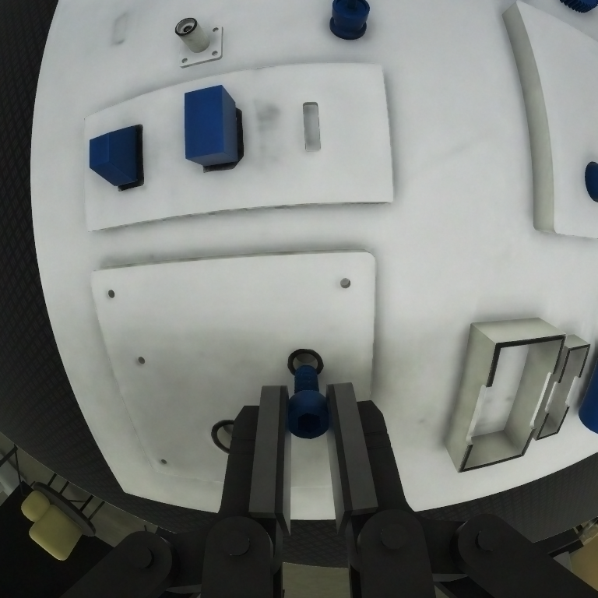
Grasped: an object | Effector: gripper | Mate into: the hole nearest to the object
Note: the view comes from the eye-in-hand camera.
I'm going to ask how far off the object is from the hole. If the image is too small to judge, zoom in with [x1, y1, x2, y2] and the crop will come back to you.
[260, 330, 360, 430]
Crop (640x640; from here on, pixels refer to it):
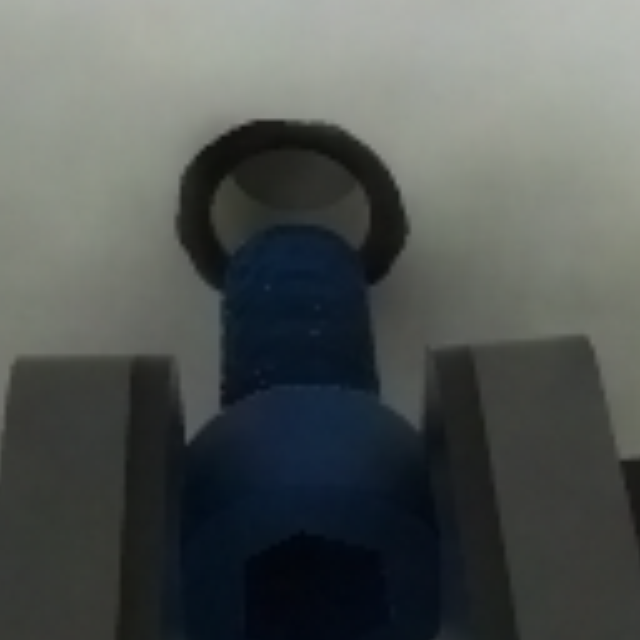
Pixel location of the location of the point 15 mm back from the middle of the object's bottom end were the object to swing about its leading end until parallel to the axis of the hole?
(282, 436)
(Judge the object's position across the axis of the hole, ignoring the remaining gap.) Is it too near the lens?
No
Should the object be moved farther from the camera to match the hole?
No
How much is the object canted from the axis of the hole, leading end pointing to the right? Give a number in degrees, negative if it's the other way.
-4
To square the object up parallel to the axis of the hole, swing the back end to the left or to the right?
left
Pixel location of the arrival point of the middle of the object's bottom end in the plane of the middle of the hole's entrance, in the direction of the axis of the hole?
(295, 261)
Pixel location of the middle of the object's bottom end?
(293, 281)
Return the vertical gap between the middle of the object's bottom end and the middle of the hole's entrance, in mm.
2.2
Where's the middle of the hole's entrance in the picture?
(290, 219)
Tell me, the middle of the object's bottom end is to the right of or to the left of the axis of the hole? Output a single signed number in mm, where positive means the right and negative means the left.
+0.4
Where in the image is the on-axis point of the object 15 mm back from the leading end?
(302, 432)
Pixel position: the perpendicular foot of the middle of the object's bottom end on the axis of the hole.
(289, 238)
